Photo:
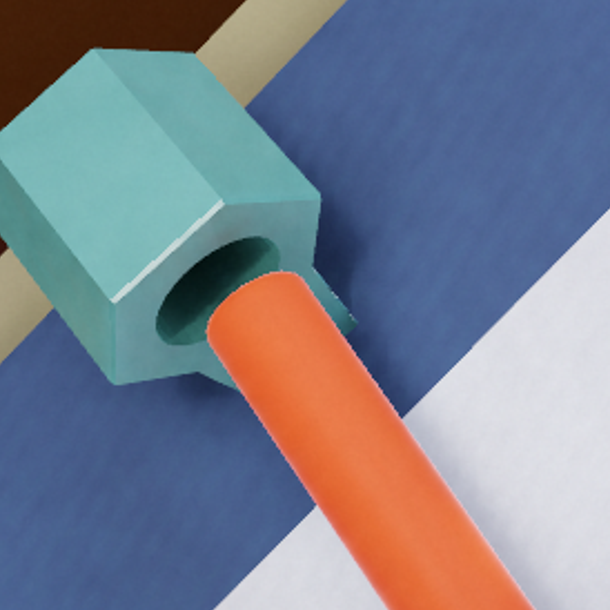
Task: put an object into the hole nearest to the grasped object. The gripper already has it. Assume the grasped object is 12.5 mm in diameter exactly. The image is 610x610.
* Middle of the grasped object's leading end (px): x=251, y=304
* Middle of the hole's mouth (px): x=219, y=292
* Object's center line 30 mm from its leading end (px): x=400, y=521
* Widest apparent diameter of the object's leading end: 113 px
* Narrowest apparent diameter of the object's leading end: 47 px
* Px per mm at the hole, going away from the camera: 4.2
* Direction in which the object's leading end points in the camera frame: [-0.55, -0.72, 0.42]
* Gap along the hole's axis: 5.8 mm
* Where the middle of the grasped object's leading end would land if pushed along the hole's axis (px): x=222, y=269
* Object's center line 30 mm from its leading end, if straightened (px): x=416, y=503
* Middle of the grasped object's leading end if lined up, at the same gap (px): x=247, y=327
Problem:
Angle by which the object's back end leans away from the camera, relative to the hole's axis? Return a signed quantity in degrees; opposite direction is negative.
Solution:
+3
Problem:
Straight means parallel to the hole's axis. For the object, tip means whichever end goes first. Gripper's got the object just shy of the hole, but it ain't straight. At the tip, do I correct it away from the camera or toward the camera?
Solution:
Away
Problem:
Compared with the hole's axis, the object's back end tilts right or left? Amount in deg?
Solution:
Left, 5°
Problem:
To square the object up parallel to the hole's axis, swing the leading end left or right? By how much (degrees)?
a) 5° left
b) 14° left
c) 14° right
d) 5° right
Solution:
a
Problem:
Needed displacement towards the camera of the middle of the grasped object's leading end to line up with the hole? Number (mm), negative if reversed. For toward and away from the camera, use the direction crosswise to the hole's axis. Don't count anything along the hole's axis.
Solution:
-3.6
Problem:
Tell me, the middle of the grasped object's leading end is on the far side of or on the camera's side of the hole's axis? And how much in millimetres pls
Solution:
Camera's side, 3.6 mm
